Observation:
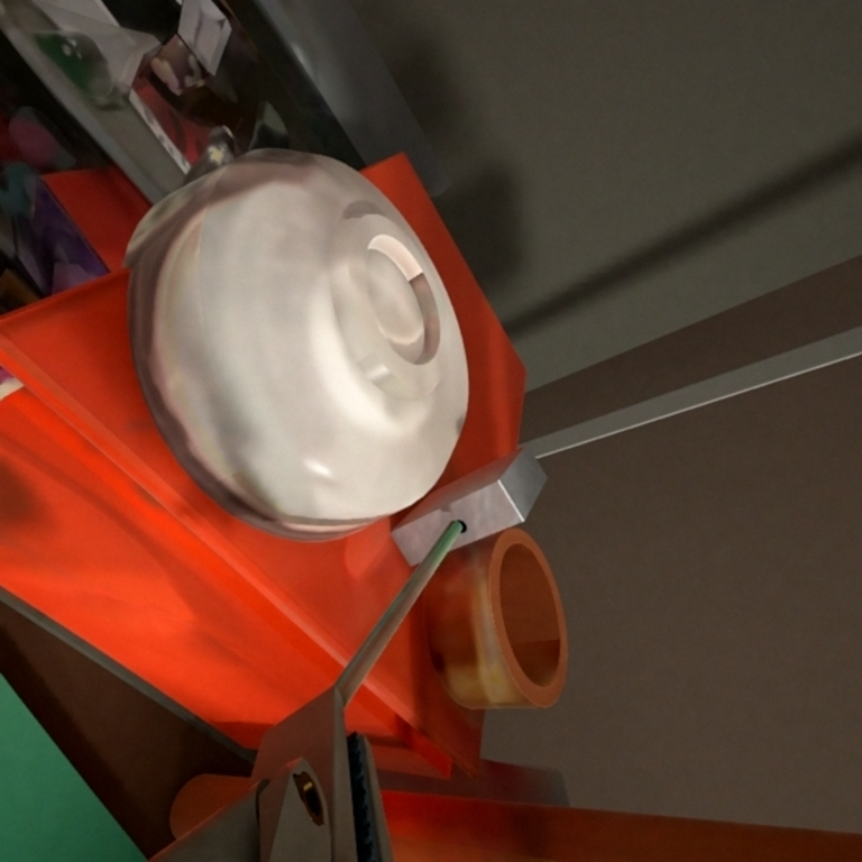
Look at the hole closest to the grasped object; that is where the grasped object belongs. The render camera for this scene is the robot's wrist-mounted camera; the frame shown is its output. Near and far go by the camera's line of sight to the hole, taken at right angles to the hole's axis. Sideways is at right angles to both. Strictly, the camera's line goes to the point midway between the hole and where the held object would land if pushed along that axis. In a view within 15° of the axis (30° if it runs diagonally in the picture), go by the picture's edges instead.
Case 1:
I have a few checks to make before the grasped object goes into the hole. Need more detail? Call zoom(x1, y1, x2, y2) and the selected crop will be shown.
zoom(380, 460, 500, 580)
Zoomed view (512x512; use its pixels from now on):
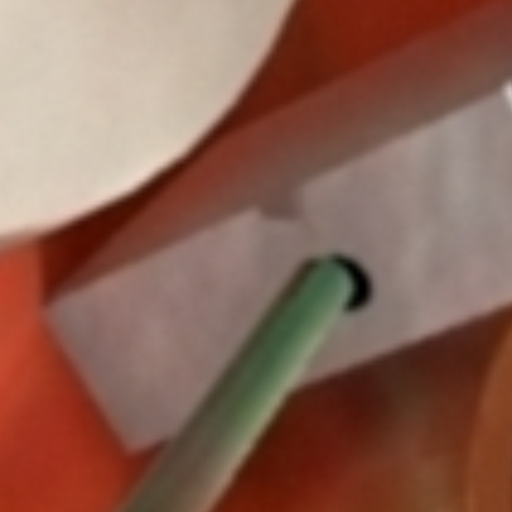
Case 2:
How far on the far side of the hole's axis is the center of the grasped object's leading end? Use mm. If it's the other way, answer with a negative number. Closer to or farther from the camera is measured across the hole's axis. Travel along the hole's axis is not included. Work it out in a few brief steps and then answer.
Leading end at (323, 280), hole at (342, 283)
Gap along the axis ≈ 7.2 mm
Pushed straight in, it lands at (347, 251)
Its miss has a component of 27.4 px to the near side
Scale that way ≈ 6.84 px/mm
Offset = 27.4 / 6.84 = 4.0 mm
Final answer: -4.0
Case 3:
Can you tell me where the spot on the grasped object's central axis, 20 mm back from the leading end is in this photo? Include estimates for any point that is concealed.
(255, 379)
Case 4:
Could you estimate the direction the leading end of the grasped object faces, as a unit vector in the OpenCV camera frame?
[0.40, -0.33, 0.85]
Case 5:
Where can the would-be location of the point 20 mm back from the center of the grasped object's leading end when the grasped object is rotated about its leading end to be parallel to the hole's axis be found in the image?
(249, 370)
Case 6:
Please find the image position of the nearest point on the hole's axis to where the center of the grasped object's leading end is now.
(318, 313)
